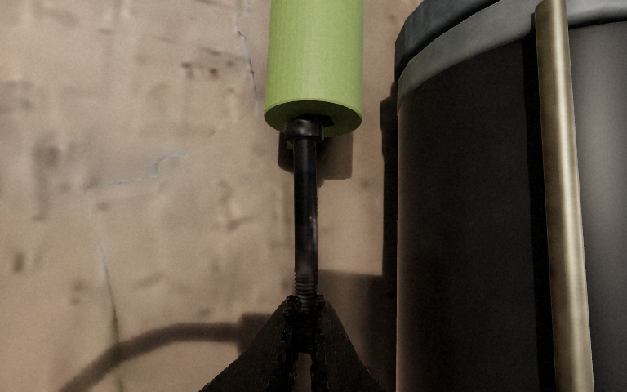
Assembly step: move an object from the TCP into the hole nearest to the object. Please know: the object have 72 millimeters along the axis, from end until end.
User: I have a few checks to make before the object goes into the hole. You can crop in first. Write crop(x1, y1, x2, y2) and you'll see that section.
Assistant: crop(200, 80, 420, 300)
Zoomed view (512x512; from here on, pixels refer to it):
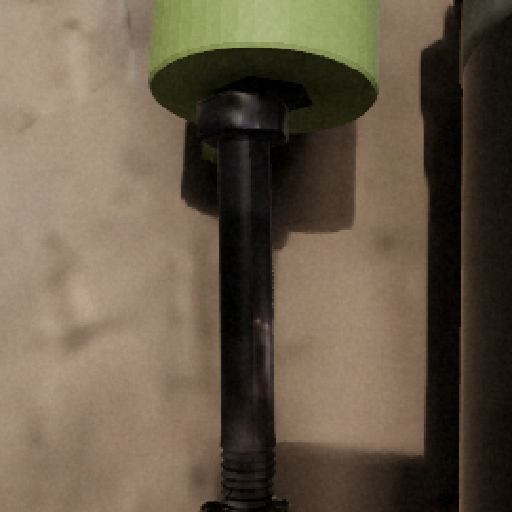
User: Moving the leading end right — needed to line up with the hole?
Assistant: yes
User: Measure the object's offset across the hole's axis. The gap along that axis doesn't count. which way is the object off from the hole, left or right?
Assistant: left
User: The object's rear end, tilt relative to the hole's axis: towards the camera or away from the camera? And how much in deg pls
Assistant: away, 5°
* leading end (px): (243, 102)
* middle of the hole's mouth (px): (263, 97)
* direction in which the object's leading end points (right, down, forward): [-0.02, -1.00, 0.06]
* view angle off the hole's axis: 68°
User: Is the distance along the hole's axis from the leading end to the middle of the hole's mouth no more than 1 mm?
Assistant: yes
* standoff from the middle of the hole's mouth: 1.0 mm
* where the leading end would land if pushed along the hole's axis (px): (243, 96)
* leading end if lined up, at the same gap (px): (262, 104)
